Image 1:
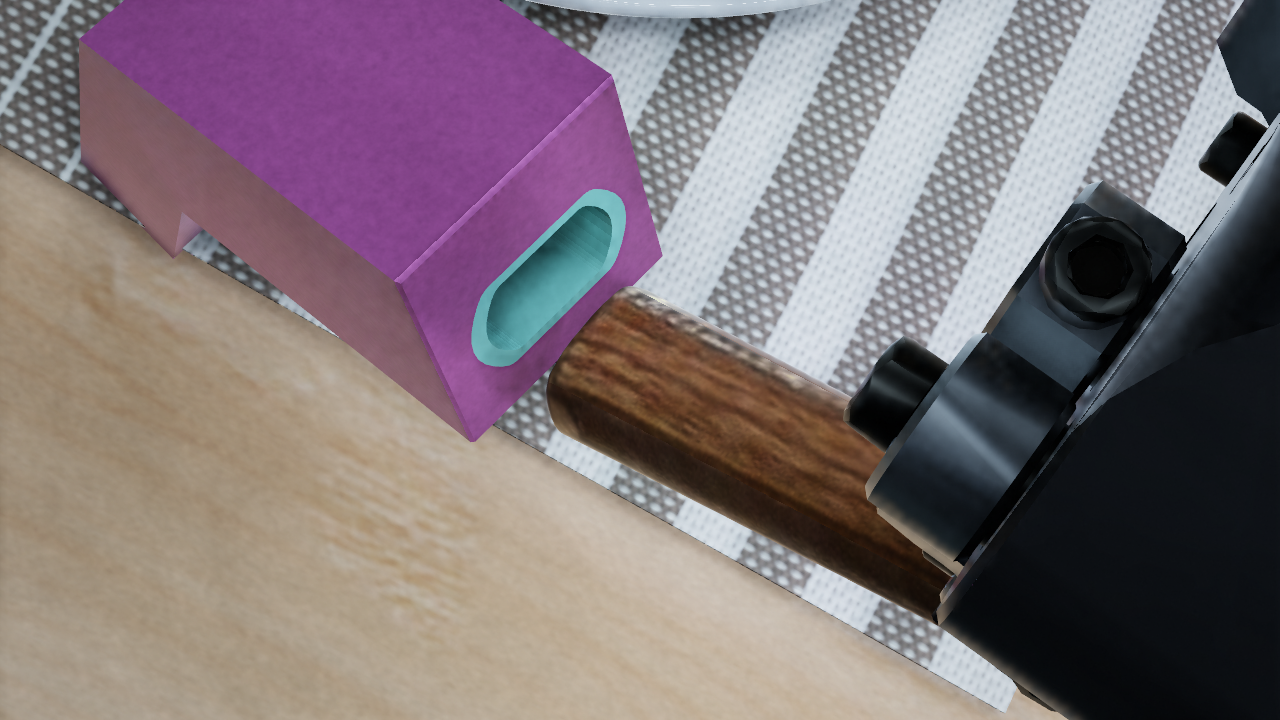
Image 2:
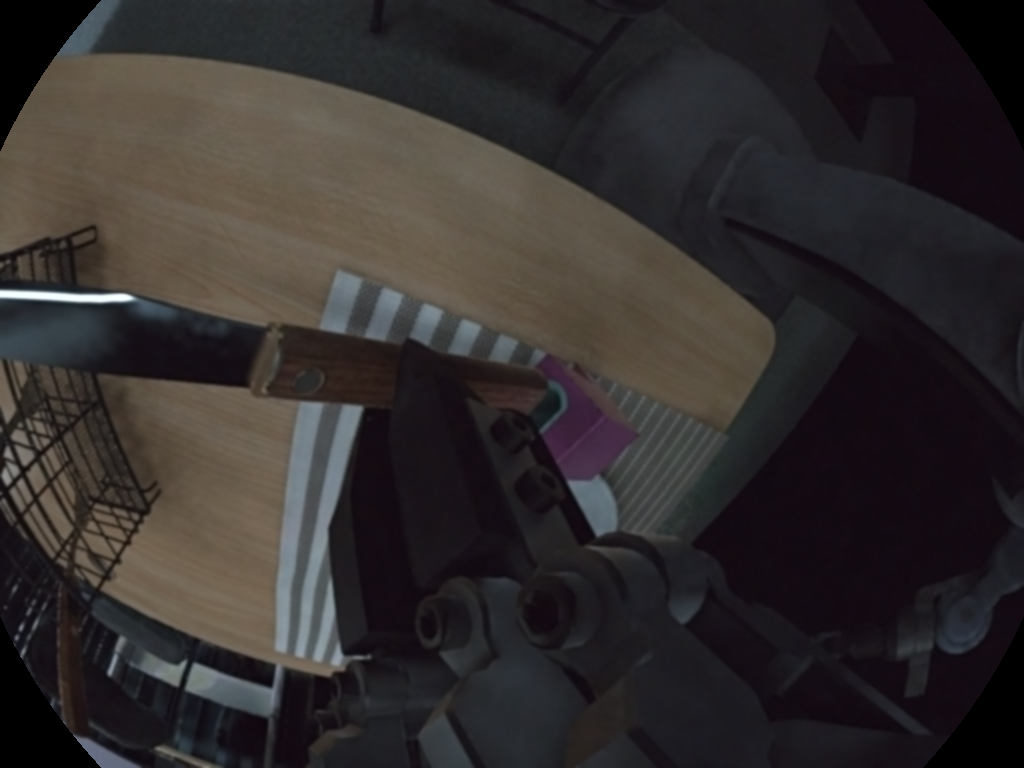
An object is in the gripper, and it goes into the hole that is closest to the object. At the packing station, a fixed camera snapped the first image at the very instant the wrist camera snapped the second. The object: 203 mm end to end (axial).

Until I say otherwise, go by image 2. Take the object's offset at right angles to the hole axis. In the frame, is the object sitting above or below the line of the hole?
Above
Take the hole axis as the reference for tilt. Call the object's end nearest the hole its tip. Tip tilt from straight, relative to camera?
4° away from the camera.
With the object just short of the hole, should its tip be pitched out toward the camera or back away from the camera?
Out toward the camera
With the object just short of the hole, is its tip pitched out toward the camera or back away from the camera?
Back away from the camera
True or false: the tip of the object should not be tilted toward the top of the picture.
True
